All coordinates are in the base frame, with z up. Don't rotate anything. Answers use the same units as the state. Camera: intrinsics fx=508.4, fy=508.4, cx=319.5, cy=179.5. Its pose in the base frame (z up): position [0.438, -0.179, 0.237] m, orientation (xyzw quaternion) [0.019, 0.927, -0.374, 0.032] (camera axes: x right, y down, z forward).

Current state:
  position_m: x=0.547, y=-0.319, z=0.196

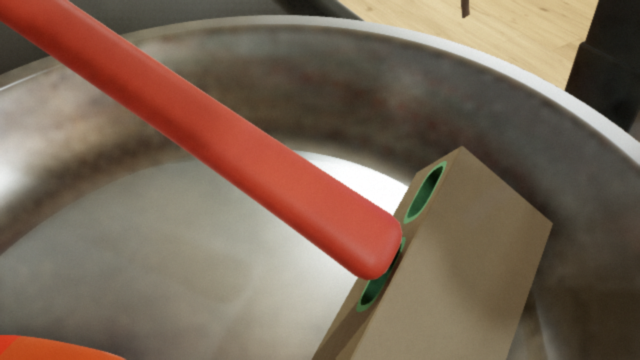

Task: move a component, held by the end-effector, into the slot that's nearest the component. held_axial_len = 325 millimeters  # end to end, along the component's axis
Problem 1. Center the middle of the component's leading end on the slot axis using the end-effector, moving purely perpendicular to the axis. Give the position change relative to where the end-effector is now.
x=0.004, y=-0.001, z=-0.006
